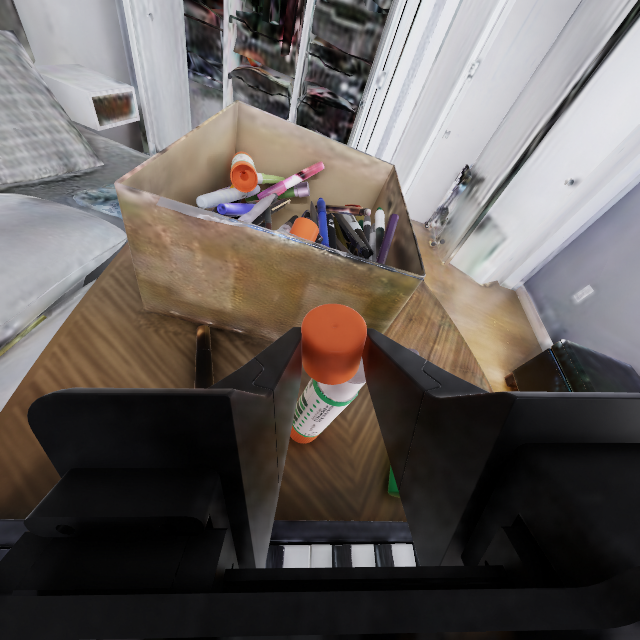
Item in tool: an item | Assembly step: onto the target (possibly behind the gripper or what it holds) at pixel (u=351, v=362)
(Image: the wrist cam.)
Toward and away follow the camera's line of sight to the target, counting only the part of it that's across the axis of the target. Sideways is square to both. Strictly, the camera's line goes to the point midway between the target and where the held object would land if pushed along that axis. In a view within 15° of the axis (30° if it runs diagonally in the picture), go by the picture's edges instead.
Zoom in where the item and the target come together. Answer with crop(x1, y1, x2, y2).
crop(220, 260, 410, 450)
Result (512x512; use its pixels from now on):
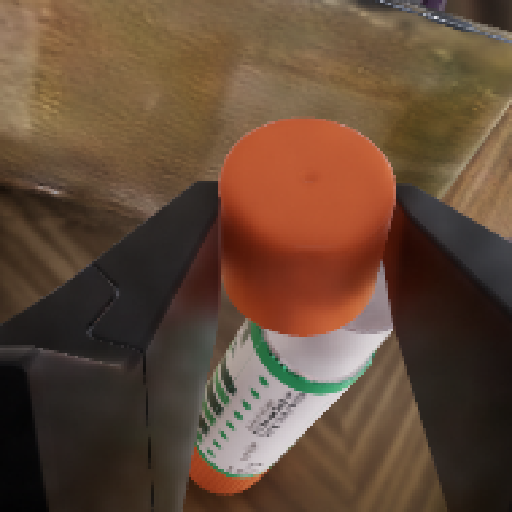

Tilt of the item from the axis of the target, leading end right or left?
Right

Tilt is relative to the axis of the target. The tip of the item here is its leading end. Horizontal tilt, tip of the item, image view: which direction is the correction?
Left

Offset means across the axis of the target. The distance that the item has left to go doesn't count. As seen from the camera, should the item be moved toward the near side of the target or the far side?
far

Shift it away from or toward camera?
Away

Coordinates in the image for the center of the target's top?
[354, 275]

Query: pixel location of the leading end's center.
[298, 266]

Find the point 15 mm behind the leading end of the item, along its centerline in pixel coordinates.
[304, 211]

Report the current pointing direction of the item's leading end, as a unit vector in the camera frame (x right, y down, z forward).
[-0.03, 0.67, 0.75]

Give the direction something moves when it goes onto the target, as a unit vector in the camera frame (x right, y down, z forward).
[-0.29, 0.61, 0.73]

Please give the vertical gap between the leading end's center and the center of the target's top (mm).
7.3 mm

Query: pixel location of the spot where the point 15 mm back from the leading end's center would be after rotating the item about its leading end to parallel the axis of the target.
[330, 216]

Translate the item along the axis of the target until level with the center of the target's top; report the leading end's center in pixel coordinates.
[285, 287]
